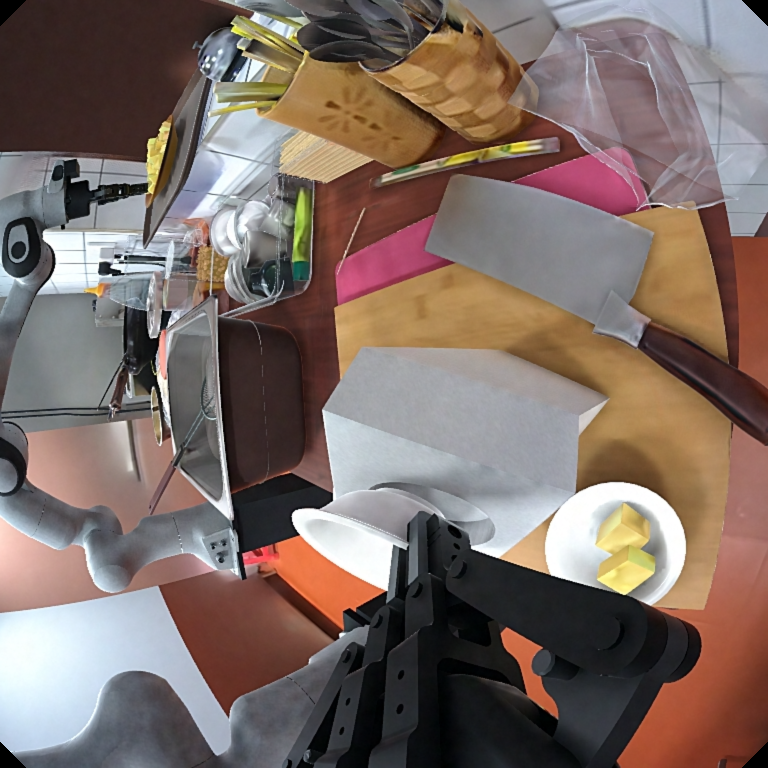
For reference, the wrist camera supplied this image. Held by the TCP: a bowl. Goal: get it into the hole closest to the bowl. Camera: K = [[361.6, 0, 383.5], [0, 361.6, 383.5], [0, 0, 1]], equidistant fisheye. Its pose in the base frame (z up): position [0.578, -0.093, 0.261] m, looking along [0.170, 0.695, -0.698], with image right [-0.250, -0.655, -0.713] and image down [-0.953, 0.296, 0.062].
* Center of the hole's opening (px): (428, 518)
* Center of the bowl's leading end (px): (408, 510)
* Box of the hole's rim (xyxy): [365, 482, 495, 546]
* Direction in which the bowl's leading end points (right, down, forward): [0.42, -0.65, 0.63]
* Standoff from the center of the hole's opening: 3.1 mm
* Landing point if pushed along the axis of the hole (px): (410, 505)
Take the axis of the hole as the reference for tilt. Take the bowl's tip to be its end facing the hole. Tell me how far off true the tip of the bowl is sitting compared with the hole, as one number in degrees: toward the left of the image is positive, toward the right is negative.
-4°
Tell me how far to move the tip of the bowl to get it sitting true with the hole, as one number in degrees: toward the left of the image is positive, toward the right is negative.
4°
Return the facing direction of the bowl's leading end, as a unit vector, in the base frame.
[0.62, -0.03, -0.78]
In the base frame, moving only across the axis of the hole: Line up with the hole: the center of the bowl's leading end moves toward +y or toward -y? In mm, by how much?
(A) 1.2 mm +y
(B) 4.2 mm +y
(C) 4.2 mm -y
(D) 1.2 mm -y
D
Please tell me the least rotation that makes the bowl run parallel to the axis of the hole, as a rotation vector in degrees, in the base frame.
[1, -4, 1]
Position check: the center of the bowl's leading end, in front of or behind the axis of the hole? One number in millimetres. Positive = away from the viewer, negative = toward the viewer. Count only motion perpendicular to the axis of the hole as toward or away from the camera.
-8.4
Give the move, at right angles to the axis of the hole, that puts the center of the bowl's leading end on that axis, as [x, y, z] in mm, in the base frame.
[-10.4, -1.2, -9.5]
